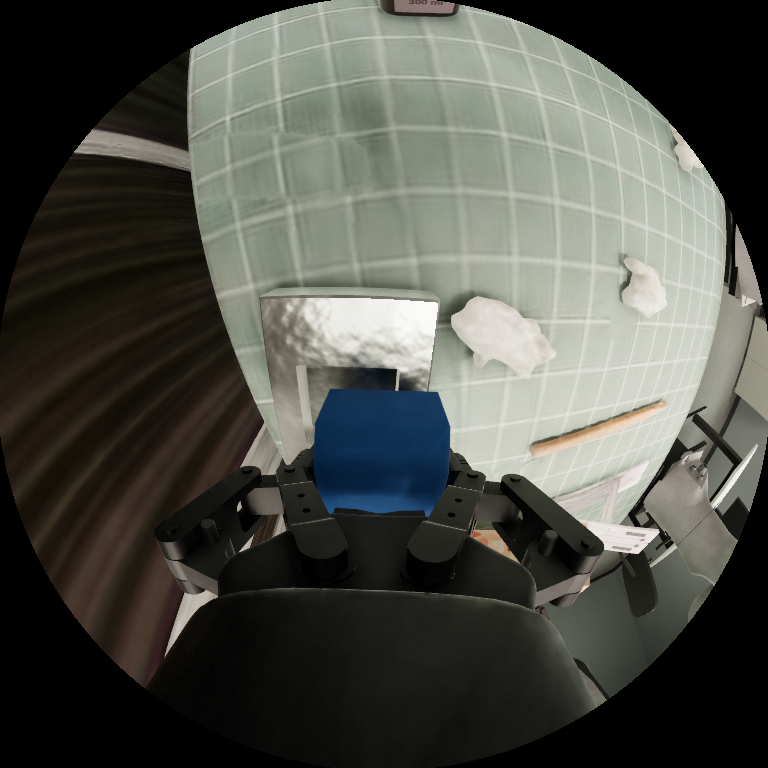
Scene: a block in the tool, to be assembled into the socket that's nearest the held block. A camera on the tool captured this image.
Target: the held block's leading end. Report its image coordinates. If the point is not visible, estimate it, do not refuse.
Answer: (382, 435)

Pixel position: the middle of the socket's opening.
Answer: (347, 410)

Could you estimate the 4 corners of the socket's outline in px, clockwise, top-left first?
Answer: (295, 365), (400, 369), (392, 448), (306, 443)

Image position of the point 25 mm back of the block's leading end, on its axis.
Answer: (381, 461)

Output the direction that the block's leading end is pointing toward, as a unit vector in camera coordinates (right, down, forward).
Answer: [0.02, -0.42, 0.91]

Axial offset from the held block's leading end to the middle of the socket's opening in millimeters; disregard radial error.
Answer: 19 mm

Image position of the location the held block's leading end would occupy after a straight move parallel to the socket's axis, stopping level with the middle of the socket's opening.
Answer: (382, 417)

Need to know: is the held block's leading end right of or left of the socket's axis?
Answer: right

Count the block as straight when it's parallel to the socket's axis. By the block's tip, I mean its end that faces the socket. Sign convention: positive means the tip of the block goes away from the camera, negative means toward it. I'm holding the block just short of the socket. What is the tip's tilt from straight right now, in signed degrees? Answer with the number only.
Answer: 4

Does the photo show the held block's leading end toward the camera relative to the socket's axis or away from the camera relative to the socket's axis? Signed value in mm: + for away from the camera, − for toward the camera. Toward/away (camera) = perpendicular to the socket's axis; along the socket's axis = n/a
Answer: 3

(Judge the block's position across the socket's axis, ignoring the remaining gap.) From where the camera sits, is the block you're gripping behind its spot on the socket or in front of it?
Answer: Behind
